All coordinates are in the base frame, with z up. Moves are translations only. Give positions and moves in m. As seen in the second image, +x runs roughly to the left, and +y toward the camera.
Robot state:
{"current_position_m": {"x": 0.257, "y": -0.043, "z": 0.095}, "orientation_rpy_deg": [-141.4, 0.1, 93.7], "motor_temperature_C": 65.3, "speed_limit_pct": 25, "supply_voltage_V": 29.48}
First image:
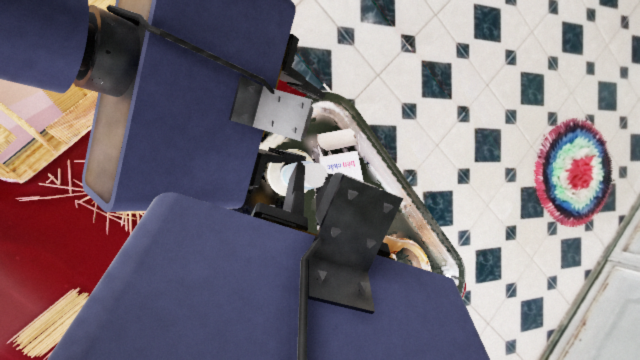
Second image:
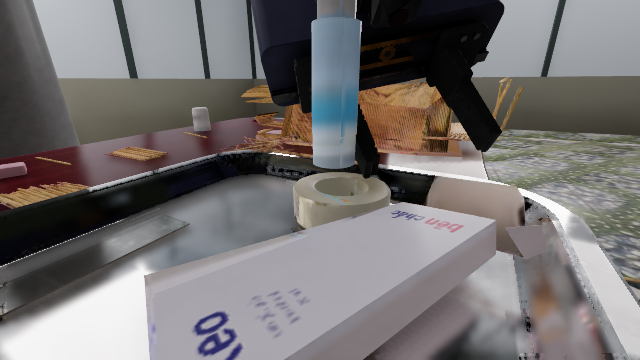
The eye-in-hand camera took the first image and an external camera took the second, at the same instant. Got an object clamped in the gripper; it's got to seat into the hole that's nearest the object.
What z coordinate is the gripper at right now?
0.095 m
